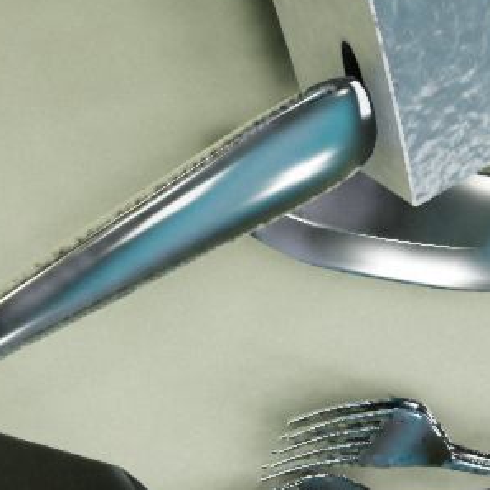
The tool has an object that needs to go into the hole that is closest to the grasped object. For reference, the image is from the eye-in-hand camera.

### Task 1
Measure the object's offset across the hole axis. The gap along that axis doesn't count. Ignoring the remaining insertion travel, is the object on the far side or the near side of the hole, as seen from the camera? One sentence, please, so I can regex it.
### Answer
It is on the near side.
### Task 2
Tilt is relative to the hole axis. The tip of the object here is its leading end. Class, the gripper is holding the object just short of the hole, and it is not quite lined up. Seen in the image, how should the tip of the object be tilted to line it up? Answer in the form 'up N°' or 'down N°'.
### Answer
down 2°
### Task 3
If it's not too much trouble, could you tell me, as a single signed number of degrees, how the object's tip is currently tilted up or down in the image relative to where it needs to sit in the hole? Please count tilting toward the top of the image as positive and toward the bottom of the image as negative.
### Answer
+2°
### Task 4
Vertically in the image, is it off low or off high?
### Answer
Low
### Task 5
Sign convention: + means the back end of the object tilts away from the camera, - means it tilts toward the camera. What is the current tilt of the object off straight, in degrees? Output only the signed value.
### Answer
-5
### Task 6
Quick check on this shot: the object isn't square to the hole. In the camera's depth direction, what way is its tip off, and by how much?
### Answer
Away from the camera, 5°
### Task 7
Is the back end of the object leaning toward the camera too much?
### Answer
Yes
